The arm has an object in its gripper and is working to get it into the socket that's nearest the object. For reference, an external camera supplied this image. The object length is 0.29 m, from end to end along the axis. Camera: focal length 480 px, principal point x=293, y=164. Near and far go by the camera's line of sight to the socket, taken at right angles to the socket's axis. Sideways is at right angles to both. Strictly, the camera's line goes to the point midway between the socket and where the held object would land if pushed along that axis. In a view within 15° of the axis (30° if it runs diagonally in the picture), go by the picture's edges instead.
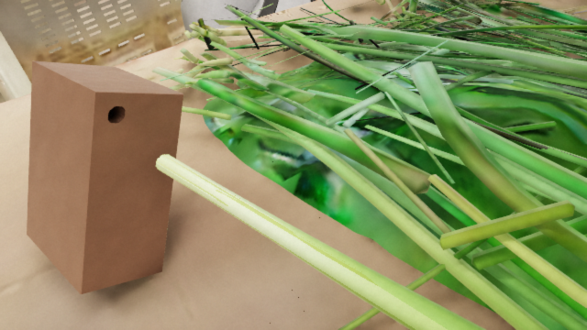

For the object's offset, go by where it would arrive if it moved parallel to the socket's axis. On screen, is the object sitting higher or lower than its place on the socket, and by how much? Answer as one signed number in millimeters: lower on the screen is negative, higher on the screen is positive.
-5.3 mm
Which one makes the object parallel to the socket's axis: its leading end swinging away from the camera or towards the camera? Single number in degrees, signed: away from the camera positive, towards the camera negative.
-1
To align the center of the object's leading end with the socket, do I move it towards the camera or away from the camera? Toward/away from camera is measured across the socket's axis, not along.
Towards
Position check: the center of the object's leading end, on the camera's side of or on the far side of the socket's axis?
Far side
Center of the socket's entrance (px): x=116, y=114
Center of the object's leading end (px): x=161, y=160
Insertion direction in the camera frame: [-0.71, -0.32, 0.62]
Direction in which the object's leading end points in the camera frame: [-0.70, -0.32, 0.64]
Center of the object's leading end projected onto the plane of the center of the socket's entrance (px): x=121, y=137
